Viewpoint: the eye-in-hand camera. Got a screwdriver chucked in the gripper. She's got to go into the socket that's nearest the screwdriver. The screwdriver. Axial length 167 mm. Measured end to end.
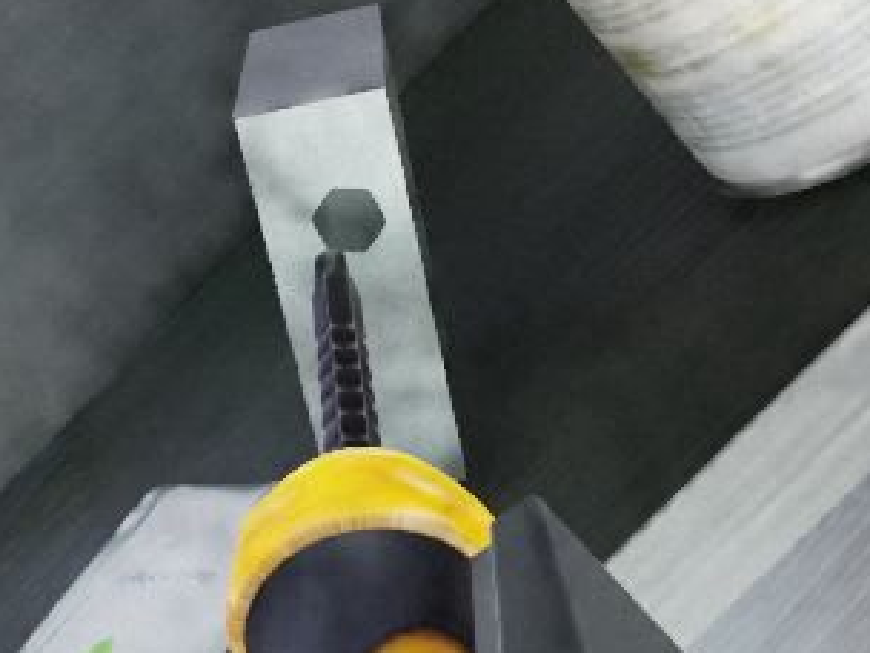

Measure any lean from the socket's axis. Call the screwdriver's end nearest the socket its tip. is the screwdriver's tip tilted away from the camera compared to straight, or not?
no

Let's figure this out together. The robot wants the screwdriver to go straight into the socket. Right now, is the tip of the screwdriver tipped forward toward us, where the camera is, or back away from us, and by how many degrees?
Forward toward us, 3.7 degrees.

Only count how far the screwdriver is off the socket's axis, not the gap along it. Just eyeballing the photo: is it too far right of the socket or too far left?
It's too far left.

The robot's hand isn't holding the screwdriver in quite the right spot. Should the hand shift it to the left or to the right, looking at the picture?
It should shift it to the right.

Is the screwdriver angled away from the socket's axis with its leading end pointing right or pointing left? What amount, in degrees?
3.1 deg left

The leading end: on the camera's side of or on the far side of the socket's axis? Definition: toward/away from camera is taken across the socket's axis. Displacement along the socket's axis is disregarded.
Far side

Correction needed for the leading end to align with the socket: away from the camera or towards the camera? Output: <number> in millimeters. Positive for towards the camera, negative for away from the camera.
2.8

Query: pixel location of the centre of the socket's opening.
(348, 220)

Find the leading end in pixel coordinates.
(330, 252)

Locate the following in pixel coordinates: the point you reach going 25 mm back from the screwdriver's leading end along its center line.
(341, 341)

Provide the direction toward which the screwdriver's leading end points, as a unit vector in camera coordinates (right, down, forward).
[-0.05, -0.52, 0.86]

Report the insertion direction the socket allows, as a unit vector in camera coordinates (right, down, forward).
[0.00, -0.46, 0.89]

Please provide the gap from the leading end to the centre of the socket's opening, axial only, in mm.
4.7

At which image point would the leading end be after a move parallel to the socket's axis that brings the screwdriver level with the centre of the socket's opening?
(331, 240)
